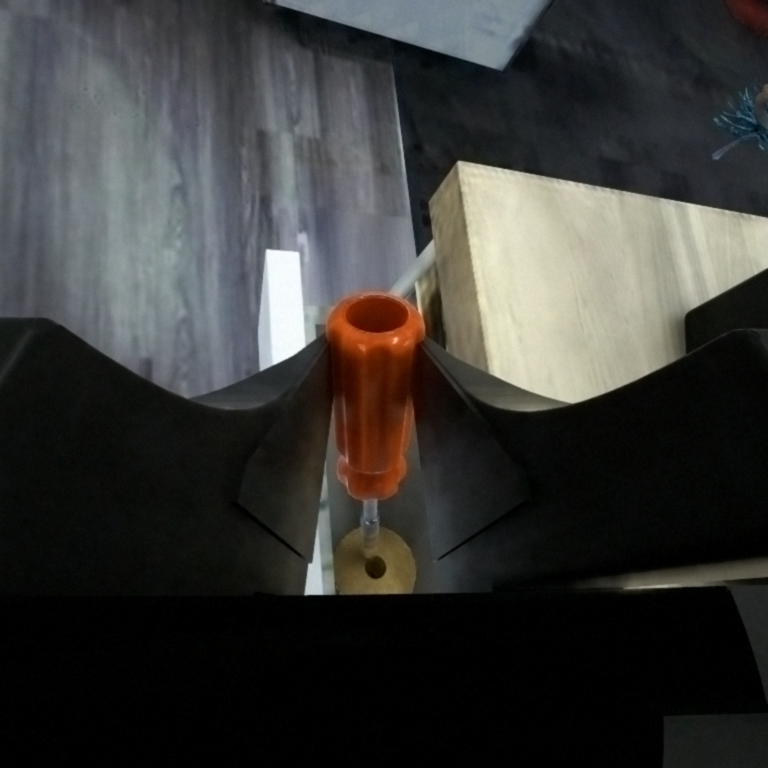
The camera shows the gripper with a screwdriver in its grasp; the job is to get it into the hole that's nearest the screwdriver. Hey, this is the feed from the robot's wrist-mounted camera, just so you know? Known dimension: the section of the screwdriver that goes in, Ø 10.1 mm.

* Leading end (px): [368, 558]
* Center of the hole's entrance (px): [375, 567]
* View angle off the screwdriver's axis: 19.9°
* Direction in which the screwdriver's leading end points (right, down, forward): [-0.04, 0.70, 0.72]
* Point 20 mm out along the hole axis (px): [383, 555]
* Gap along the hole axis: 1.9 mm
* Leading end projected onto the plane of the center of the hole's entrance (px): [368, 559]

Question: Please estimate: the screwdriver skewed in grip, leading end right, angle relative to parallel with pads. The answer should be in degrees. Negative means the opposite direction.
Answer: 0.0

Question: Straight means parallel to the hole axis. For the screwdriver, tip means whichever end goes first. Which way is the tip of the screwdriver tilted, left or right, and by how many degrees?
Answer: Right, 12.1 degrees

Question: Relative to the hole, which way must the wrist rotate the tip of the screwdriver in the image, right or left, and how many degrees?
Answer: Left, 12.1 degrees

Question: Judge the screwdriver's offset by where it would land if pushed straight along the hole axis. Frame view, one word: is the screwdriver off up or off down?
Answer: up
